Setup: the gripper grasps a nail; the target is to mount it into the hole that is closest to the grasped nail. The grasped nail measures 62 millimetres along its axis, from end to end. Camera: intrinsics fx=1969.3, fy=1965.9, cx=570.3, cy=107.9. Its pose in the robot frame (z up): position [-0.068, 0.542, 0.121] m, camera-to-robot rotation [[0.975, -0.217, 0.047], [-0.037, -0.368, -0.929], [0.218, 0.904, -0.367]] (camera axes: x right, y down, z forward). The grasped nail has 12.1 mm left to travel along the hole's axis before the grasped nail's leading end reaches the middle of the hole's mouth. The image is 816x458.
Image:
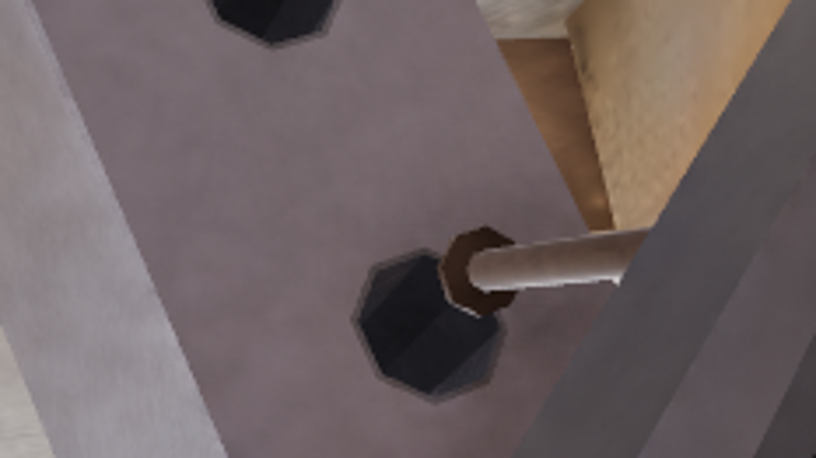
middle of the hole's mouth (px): (430, 324)
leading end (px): (478, 271)
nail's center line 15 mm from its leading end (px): (568, 260)
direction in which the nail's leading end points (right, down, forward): [-0.44, 0.12, 0.89]
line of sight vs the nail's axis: 23°
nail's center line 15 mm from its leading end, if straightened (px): (558, 190)
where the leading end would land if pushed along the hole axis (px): (423, 326)

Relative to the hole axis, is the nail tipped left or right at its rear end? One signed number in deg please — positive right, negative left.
4

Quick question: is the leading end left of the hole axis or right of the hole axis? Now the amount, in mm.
0.5 mm left

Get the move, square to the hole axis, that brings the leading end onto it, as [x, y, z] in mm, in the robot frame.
[0.5, -0.3, -0.1]

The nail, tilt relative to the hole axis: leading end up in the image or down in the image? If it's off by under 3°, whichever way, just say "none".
up

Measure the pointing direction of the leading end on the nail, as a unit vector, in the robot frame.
[-0.41, -0.86, -0.31]

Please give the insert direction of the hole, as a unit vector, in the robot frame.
[-0.44, -0.90, 0.00]
